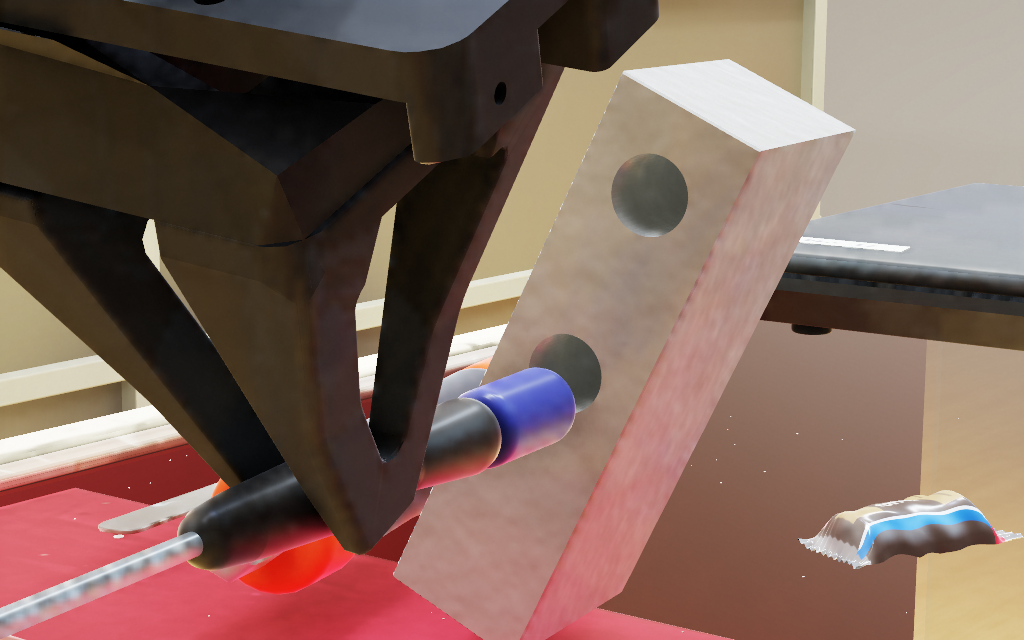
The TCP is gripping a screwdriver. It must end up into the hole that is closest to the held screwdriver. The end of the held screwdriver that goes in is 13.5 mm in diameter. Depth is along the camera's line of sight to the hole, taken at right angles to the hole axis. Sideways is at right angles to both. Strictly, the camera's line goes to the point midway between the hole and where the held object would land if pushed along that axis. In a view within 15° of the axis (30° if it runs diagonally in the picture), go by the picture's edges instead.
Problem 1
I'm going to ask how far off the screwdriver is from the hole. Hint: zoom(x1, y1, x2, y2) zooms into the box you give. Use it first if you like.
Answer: zoom(400, 230, 660, 490)
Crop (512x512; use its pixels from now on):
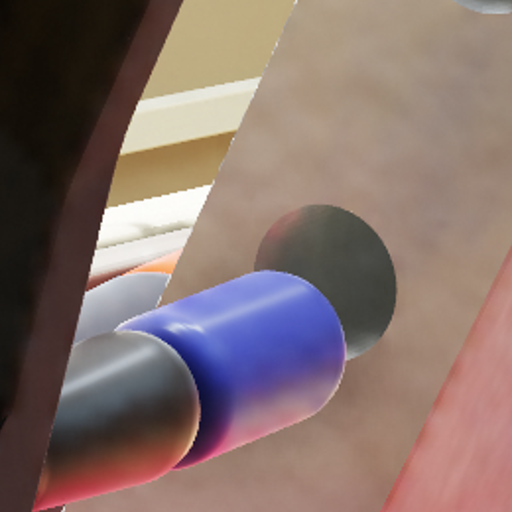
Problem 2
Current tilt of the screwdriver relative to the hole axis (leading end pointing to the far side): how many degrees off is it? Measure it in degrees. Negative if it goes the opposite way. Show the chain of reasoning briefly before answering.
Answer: If it were straight, the screwdriver would be seen about 29° from end-on
It's seen about 30° from end-on
Its tail end leans 30 - 29 = 1° to the far side, so its leading end points to the near side
Final answer: -1
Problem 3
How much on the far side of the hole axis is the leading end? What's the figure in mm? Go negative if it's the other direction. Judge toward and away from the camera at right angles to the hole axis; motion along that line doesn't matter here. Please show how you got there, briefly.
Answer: Leading end at [285, 343], hole at [324, 283]
Gap along the axis ≈ 12.6 mm
Pushed straight in, it lands at [348, 317]
Its miss has a component of 9.1 px to the near side
Scale that way ≈ 9.76 px/mm
Offset = 9.1 / 9.76 = 0.9 mm
Final answer: -0.9
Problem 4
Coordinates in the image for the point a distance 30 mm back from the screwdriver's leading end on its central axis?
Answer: [113, 412]
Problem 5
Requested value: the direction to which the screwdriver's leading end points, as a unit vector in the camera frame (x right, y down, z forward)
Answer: [0.48, -0.15, 0.86]
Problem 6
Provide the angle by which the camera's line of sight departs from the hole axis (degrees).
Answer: 28°
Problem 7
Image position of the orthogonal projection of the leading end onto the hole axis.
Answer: [261, 307]
